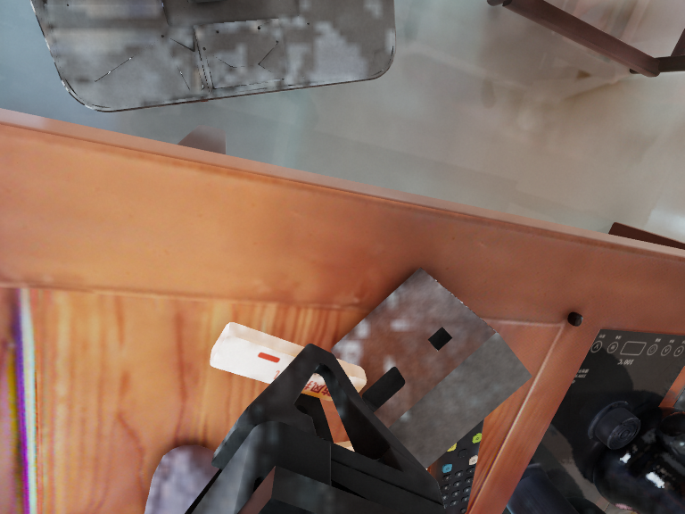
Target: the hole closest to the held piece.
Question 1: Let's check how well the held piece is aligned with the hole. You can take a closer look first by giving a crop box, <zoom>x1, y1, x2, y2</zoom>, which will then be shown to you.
<zoom>230, 230, 470, 470</zoom>
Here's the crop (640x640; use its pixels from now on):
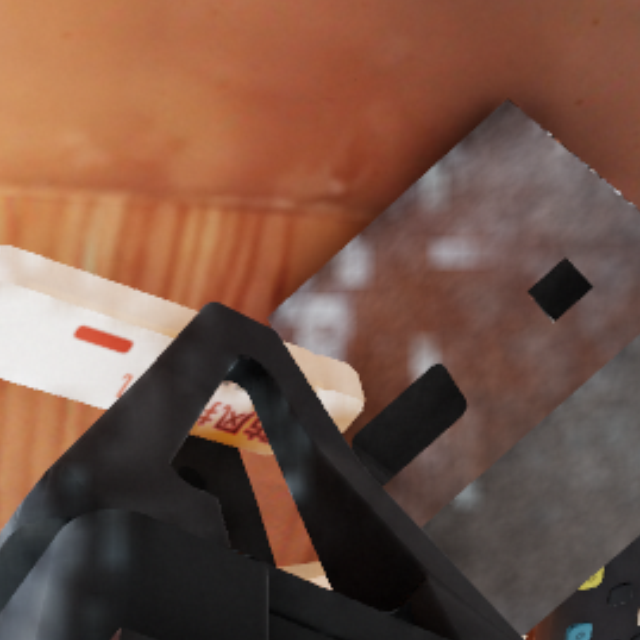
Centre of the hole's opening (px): (407, 425)
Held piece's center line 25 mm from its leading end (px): (223, 382)
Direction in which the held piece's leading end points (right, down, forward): [0.83, 0.40, 0.39]
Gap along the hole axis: 5.6 mm
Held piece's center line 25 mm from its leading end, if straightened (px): (252, 352)
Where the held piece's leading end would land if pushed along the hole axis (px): (355, 432)
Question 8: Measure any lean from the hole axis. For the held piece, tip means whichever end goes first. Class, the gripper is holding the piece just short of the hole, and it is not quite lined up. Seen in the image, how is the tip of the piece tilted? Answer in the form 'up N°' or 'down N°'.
up 17°
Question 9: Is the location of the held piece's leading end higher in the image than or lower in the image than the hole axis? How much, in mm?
Lower, 7.0 mm
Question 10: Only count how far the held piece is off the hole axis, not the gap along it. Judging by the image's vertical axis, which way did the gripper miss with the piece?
Down
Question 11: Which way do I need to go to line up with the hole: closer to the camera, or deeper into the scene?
Closer to the camera.
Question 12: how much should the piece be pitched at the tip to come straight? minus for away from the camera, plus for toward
-8°
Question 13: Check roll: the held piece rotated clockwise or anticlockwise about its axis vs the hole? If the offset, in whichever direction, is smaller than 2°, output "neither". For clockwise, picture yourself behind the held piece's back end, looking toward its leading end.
Clockwise
